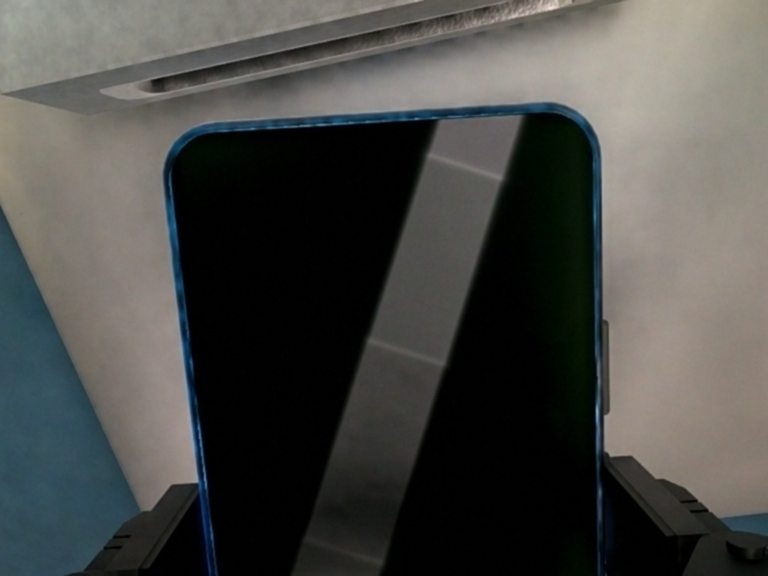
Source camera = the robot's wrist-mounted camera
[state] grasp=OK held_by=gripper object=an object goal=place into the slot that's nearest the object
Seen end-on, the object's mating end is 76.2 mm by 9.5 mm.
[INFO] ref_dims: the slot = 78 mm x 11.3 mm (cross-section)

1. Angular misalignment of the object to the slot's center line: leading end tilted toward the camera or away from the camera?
toward

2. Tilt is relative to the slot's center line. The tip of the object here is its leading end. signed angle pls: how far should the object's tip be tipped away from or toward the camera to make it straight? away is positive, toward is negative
+4°

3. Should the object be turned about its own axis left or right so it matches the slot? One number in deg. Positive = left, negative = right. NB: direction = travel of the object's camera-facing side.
5

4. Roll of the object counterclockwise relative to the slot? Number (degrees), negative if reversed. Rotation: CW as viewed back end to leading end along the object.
-5

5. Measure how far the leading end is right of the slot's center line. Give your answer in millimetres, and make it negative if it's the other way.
2

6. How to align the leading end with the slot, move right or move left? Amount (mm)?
2 mm left

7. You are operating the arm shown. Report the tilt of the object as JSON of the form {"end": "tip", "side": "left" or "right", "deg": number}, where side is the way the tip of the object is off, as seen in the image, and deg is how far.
{"end": "tip", "side": "right", "deg": 7}
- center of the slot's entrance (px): (352, 44)
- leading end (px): (376, 111)
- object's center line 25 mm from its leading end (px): (385, 254)
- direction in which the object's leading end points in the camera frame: [-0.06, -0.98, -0.16]
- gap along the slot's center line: 12 mm
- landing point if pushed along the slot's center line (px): (363, 41)
